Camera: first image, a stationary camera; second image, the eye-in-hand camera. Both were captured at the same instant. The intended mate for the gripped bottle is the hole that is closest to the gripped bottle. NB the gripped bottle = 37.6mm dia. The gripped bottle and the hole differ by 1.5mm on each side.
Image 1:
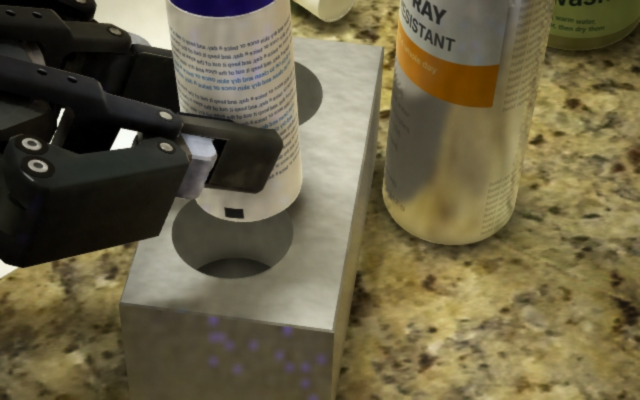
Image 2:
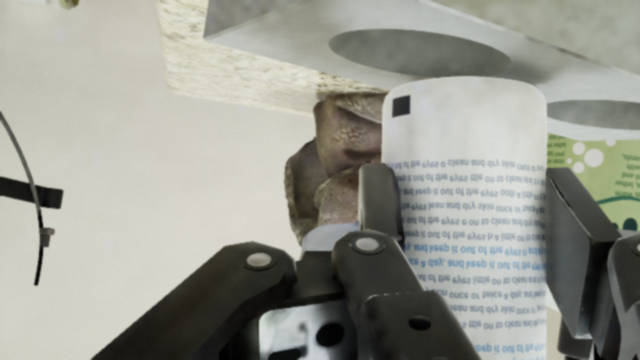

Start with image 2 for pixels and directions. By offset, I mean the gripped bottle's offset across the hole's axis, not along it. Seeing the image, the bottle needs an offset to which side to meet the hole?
The left

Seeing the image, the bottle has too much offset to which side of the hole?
The right

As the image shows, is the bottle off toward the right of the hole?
Yes

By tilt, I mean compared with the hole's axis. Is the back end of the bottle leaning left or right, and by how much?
Right, 7°

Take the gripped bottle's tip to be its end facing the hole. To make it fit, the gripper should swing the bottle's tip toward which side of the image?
Right

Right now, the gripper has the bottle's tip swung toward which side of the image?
Left

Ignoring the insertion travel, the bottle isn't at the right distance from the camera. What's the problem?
It's too far from the camera.

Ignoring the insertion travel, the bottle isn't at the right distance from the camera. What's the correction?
Bring it closer to the camera.

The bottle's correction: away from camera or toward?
Toward the camera.
